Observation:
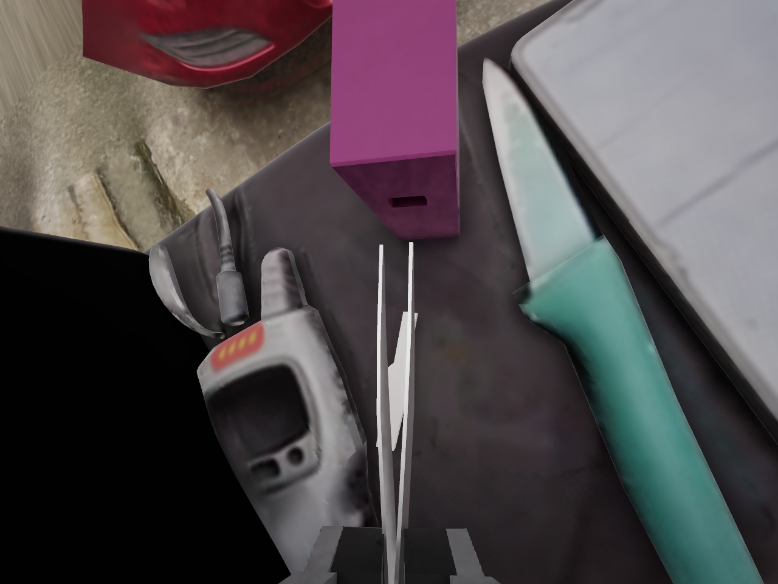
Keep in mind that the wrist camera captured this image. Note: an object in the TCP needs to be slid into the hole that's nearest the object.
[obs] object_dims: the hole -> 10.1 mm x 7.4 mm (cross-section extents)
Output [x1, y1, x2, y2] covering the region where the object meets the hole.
[270, 160, 460, 350]
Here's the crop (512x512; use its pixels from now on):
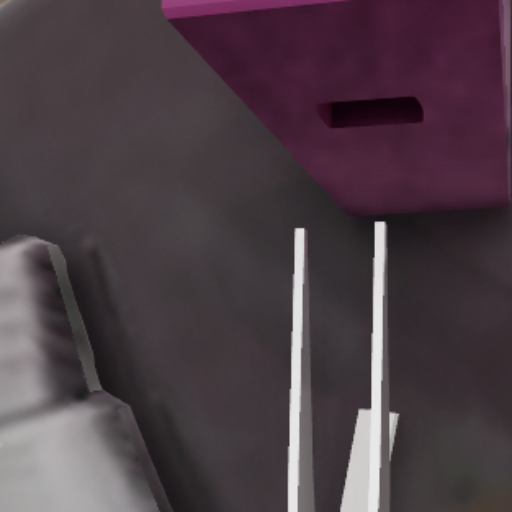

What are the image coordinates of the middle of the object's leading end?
(340, 226)

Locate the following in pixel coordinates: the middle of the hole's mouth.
(370, 113)

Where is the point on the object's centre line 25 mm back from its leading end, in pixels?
(340, 485)

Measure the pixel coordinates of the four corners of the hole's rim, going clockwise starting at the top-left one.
(310, 103), (418, 95), (427, 122), (327, 128)

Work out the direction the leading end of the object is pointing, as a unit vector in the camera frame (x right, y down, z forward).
[0.00, -0.99, 0.16]

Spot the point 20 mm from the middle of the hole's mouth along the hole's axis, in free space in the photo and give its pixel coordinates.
(369, 321)

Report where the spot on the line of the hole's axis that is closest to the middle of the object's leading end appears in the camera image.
(370, 222)

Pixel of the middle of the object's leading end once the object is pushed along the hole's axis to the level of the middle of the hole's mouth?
(341, 119)

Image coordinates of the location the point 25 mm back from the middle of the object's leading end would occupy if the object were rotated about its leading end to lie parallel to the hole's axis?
(339, 484)

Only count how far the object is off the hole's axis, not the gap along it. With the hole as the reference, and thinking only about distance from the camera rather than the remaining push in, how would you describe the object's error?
Further from the camera than the target

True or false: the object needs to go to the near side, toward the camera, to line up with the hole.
True

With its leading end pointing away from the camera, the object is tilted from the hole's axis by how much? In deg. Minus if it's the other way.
6

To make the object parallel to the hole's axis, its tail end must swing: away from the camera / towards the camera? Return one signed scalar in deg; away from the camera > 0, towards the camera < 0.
6

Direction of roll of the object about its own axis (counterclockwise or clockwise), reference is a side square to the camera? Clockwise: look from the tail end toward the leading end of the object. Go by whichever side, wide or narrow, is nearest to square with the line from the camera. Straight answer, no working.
counterclockwise
